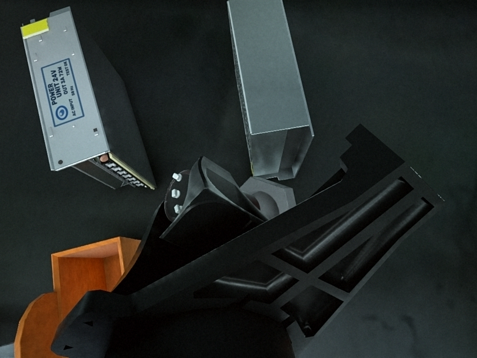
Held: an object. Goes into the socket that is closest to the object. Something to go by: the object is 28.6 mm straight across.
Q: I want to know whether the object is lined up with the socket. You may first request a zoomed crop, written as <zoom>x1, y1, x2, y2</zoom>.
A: <zoom>120, 150, 300, 330</zoom>
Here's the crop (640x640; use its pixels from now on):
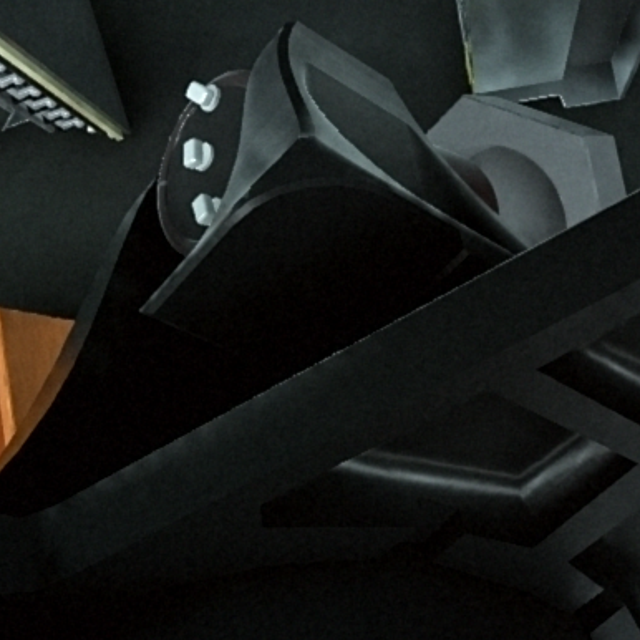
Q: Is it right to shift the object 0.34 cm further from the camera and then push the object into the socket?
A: No. Tilt the object's rear end 18° toward the bottom of the picture and 12° nearer to the camera, pivoting on its leading end. Then make that move, and guide it straight in.
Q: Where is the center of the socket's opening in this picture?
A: (488, 228)
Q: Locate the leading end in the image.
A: (439, 234)
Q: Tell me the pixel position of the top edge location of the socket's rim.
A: (473, 145)
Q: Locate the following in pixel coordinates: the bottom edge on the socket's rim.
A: (503, 312)
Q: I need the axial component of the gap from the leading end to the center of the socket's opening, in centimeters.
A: 2.68 cm
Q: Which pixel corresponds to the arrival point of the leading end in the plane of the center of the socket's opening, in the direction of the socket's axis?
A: (503, 223)
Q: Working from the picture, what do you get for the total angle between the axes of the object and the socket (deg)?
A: 22°
